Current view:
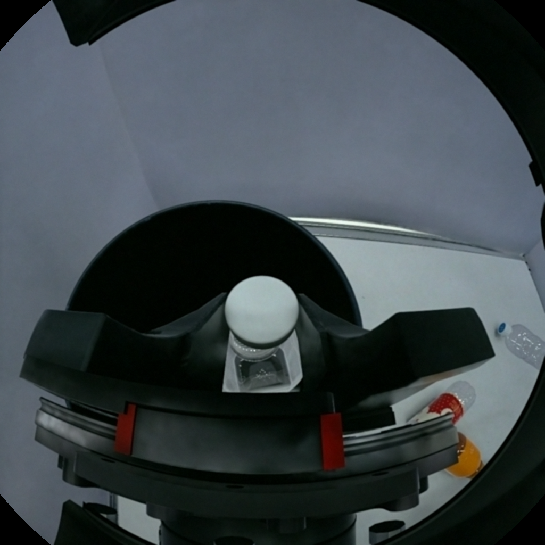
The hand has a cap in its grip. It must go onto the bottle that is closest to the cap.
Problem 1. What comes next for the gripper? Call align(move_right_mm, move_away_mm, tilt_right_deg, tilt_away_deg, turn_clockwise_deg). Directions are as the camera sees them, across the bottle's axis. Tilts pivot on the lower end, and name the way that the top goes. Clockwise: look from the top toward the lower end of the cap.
align(-6.7, 4.0, 0, 0, 0)
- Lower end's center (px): (262, 315)
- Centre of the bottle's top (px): (252, 326)
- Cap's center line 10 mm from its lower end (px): (261, 309)
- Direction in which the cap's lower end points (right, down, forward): [-0.01, 0.53, 0.85]
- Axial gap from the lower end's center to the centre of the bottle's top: 27.0 mm
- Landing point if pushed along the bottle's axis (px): (263, 330)
